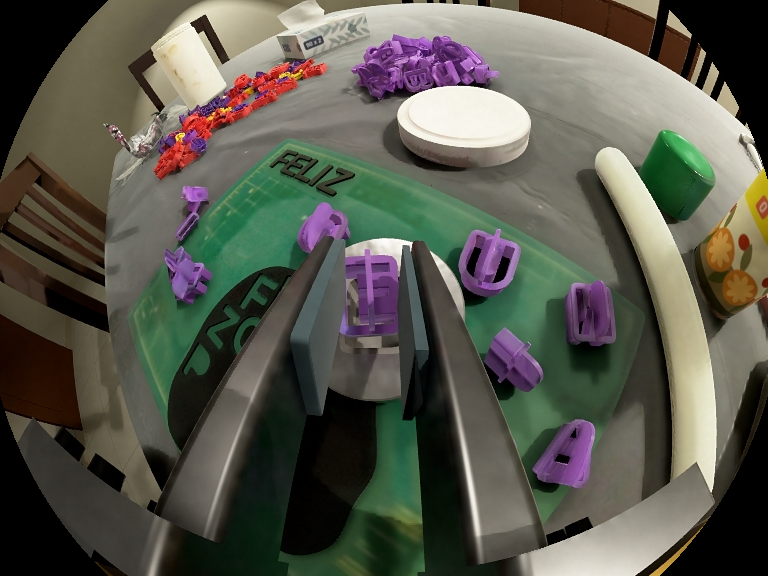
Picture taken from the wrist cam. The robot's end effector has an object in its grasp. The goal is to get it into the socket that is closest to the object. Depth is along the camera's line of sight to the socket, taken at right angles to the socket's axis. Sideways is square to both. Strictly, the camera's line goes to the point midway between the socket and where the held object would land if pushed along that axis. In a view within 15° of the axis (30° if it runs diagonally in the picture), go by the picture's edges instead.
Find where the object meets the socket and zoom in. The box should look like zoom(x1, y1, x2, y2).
zoom(300, 240, 430, 370)
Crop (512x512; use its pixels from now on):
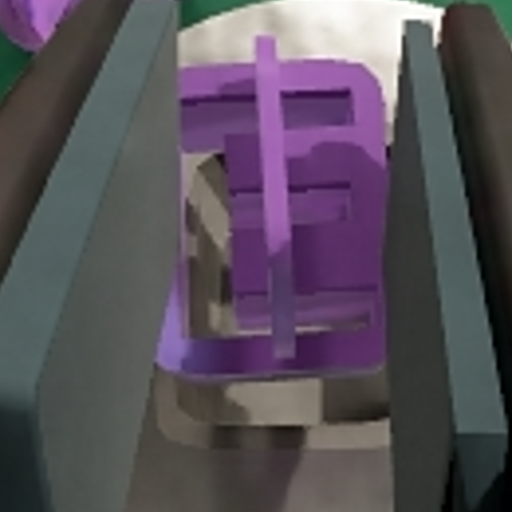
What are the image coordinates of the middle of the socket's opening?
(295, 277)
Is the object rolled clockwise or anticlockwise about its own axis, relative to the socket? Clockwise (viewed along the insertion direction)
Anticlockwise
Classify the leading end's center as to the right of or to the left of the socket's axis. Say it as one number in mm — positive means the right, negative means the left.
-0.6
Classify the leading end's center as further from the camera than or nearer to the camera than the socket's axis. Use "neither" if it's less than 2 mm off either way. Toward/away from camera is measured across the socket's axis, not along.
neither
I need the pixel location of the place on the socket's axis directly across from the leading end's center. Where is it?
(276, 246)
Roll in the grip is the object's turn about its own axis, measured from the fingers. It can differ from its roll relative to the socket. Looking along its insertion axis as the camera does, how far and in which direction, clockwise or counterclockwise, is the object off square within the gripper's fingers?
It's 7° counterclockwise off square in the fingers.
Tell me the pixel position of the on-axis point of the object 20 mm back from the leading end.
(273, 165)
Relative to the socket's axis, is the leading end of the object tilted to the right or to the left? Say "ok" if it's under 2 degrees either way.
Left
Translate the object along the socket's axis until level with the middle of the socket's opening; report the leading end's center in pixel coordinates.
(292, 284)
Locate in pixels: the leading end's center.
(273, 254)
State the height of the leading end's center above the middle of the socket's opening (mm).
8.0 mm
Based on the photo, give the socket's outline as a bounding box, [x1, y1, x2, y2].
[169, 137, 414, 424]
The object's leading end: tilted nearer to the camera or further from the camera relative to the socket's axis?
Further
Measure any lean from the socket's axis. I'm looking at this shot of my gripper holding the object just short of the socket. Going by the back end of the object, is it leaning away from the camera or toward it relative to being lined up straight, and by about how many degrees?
Toward the camera, 9°
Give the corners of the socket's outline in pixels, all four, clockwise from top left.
(192, 151), (414, 137), (414, 422), (169, 424)
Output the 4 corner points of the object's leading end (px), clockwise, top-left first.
(170, 142), (361, 131), (386, 373), (179, 387)
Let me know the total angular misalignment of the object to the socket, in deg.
14 degrees
